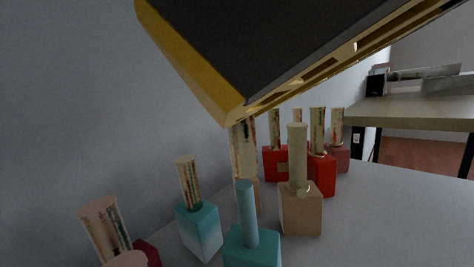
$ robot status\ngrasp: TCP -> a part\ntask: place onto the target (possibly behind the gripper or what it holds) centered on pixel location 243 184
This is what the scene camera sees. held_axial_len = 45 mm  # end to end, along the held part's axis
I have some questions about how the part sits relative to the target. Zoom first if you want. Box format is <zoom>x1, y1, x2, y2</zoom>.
<zoom>200, 110, 300, 210</zoom>
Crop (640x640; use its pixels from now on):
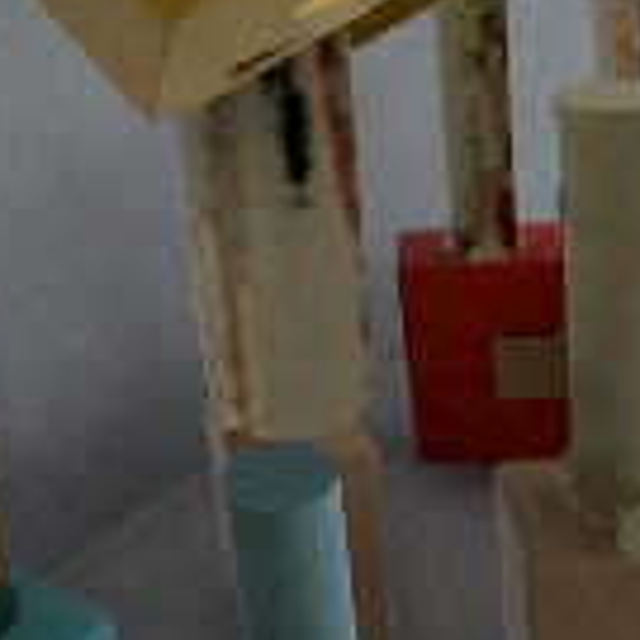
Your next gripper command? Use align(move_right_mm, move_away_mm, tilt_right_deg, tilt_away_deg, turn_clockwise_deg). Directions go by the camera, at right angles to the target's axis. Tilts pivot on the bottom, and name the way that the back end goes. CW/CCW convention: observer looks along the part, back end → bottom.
align(-1.8, 0.2, -1, 1, 0)
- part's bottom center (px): (291, 394)
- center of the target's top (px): (278, 474)
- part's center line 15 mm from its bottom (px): (272, 212)
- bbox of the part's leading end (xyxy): [211, 354, 372, 440]
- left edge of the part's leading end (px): (210, 403)
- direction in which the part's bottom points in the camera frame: [0.11, 0.95, 0.28]
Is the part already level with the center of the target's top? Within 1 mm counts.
no
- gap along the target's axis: 7.0 mm
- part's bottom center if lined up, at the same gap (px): (268, 395)
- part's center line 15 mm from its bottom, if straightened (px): (269, 211)
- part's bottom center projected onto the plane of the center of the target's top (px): (301, 473)
